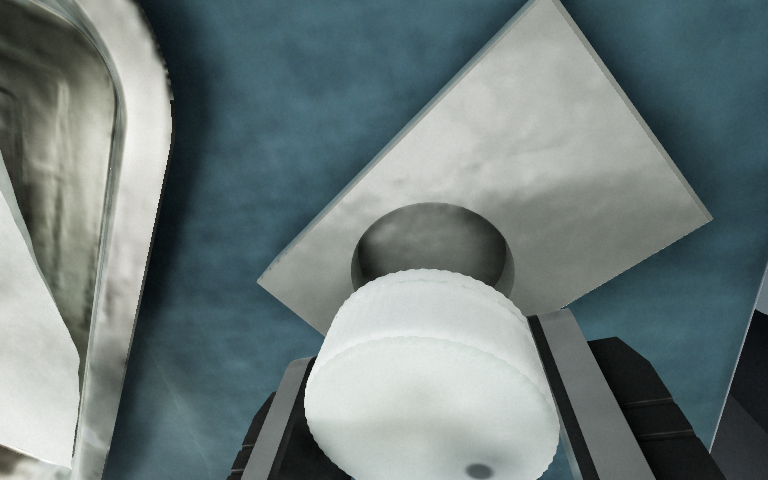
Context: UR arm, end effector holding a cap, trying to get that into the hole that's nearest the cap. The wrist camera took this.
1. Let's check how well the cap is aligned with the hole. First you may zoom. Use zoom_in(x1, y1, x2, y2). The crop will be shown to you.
zoom_in(220, 90, 610, 480)
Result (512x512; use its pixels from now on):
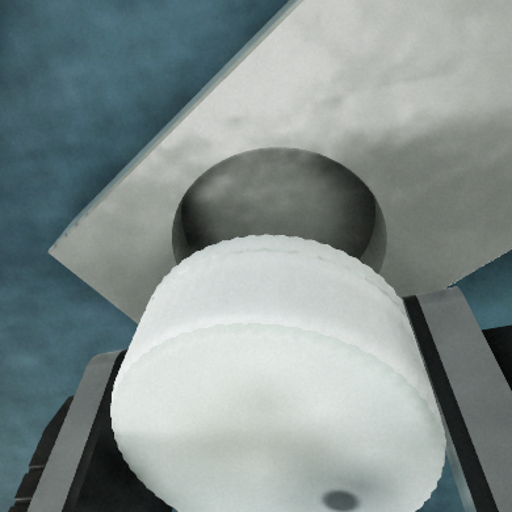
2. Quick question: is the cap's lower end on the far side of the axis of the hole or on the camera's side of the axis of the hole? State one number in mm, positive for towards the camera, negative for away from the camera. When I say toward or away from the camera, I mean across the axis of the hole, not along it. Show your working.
Leading end at (274, 346), hole at (276, 247)
Gap along the axis ≈ 23.3 mm
Pushed straight in, it lands at (274, 261)
Its miss has a component of 13.8 px away from the camera
Scale that way ≈ 4.23 px/mm
Offset = 13.8 / 4.23 = 3.3 mm
So: -3.3
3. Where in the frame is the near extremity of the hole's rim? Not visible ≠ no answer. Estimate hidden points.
(275, 147)
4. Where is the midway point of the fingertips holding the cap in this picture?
(277, 392)
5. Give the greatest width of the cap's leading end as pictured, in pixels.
272 px
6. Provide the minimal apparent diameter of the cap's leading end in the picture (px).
202 px
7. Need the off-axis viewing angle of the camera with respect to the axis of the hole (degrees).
33°
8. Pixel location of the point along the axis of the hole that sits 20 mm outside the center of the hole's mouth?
(277, 316)
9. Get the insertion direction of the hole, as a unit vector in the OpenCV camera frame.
[0.11, -0.45, 0.89]
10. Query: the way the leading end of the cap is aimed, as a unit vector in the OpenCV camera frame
[0.16, -0.44, 0.88]
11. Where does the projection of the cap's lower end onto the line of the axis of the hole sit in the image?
(277, 330)
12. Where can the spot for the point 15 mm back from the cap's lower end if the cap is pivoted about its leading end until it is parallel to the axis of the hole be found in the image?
(274, 435)
